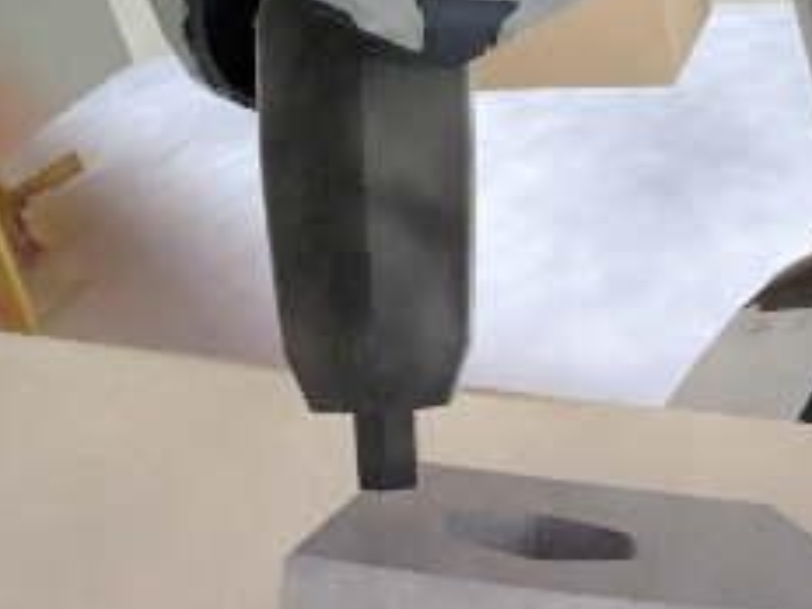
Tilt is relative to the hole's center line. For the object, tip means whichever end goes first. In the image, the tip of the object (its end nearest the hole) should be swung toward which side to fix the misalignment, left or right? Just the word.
left

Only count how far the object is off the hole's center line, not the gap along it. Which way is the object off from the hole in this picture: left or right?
left

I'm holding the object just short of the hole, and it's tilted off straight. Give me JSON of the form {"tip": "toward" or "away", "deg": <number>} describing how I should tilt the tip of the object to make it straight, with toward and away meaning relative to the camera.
{"tip": "toward", "deg": 2}

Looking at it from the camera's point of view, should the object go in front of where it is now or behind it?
behind

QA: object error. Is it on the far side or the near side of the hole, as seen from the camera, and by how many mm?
Near side, 3.9 mm
